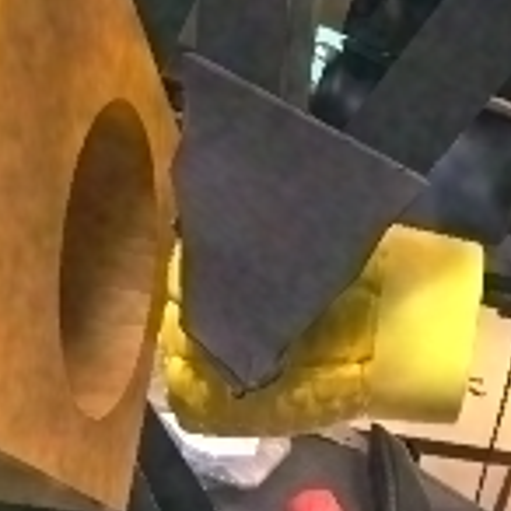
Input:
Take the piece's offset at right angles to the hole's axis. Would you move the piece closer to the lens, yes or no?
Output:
Yes
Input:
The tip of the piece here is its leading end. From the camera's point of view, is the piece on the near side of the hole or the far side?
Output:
The far side.
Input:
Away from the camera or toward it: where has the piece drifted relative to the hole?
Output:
Away from it
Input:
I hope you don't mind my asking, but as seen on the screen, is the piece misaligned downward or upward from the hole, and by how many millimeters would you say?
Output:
Downward, 2.5 mm
